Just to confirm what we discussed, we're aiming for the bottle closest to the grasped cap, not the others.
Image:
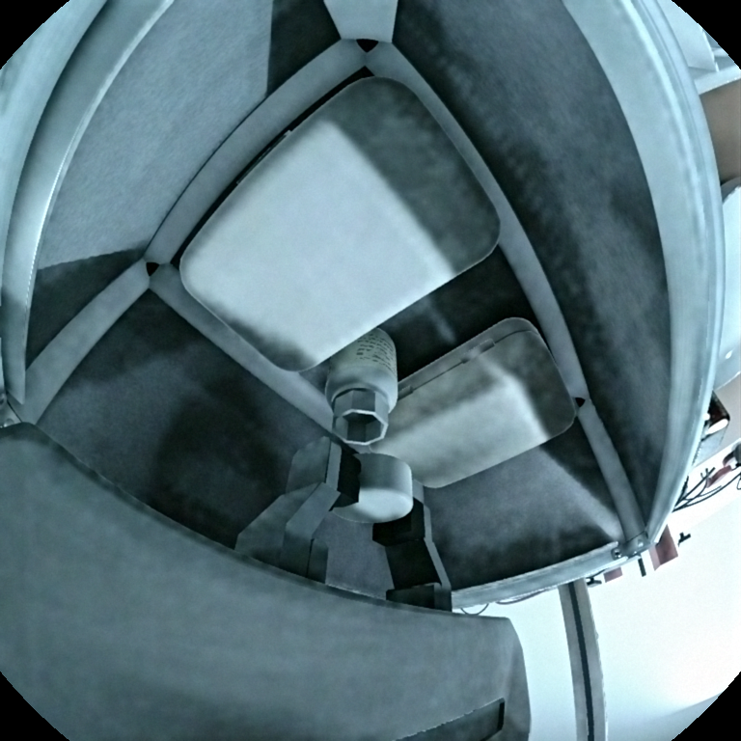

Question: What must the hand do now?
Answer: Move the grasped cap 5 mm to the left and 2 mm further from the camera. Then push it straight on.
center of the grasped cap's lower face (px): (370, 473)
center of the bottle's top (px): (359, 428)
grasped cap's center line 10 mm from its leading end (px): (370, 498)
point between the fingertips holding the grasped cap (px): (368, 477)
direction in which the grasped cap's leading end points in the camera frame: [0.02, -0.67, 0.74]
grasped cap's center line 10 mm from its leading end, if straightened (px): (370, 498)
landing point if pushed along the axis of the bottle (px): (372, 425)
